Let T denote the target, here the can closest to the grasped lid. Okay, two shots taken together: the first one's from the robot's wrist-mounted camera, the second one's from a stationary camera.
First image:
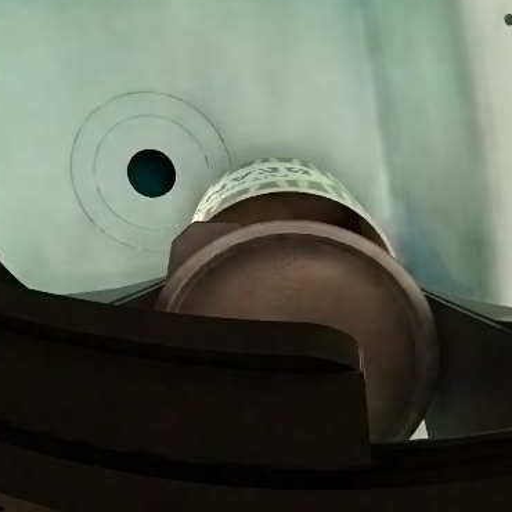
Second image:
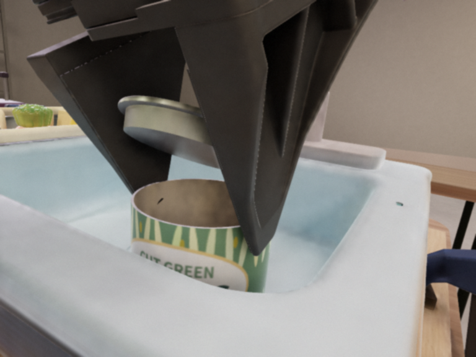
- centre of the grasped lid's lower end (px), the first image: (291, 356)
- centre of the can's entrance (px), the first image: (286, 296)
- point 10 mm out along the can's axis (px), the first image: (289, 310)
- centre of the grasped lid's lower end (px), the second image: (194, 153)
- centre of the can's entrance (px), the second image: (205, 198)
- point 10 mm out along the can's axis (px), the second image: (206, 176)
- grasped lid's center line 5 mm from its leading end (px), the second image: (198, 141)
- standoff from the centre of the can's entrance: 21 mm
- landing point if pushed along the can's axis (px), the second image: (192, 202)
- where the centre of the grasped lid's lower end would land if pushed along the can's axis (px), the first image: (286, 320)
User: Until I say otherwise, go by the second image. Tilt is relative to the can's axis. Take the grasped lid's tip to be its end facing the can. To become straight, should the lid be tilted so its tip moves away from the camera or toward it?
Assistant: It should be tilted so its tip moves away from the camera.
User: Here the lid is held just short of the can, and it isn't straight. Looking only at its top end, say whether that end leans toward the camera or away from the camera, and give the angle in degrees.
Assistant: Away from the camera, 21°
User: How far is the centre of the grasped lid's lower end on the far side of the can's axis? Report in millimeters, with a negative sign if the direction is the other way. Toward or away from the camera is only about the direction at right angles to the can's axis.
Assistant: -5
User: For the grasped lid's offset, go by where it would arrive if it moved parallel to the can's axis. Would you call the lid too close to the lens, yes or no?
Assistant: Yes
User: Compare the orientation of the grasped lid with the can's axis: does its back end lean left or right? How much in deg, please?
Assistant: right, 13 degrees
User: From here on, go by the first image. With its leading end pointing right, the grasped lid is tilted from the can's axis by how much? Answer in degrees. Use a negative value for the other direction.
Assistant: +1
